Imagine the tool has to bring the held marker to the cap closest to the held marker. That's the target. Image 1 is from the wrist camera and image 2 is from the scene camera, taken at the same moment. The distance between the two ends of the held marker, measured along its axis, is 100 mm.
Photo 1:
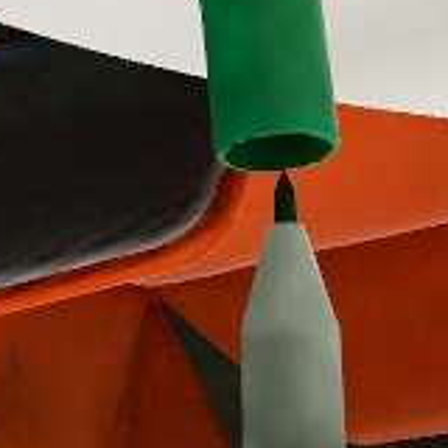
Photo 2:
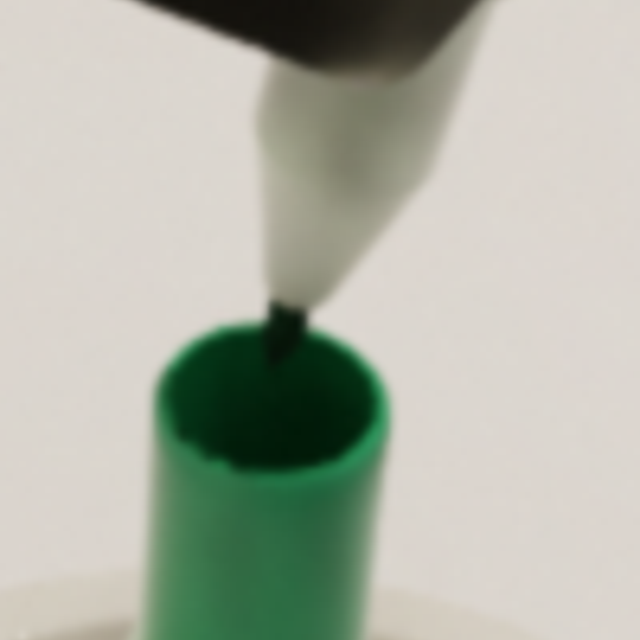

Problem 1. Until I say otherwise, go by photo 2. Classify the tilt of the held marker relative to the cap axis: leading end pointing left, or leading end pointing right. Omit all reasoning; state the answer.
left
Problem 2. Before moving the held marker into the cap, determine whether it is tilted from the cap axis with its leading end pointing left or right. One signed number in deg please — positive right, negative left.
-10
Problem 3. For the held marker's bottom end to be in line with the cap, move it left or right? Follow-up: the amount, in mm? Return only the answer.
0.2 mm right
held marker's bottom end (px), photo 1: (283, 167)
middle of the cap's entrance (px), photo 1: (277, 152)
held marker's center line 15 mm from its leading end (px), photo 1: (290, 341)
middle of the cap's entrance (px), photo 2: (272, 398)
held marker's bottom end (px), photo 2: (270, 370)
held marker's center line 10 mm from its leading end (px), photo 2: (324, 203)
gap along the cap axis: 1.4 mm
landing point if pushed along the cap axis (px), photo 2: (268, 394)
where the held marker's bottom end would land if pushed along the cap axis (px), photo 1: (281, 152)
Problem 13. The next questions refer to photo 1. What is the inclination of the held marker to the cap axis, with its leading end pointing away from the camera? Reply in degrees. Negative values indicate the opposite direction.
-9
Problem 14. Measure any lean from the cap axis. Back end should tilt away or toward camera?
toward
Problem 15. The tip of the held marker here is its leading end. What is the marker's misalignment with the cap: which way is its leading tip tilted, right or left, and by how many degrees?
Right, 4 degrees
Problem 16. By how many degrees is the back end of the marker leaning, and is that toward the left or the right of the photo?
4°, toward the left.
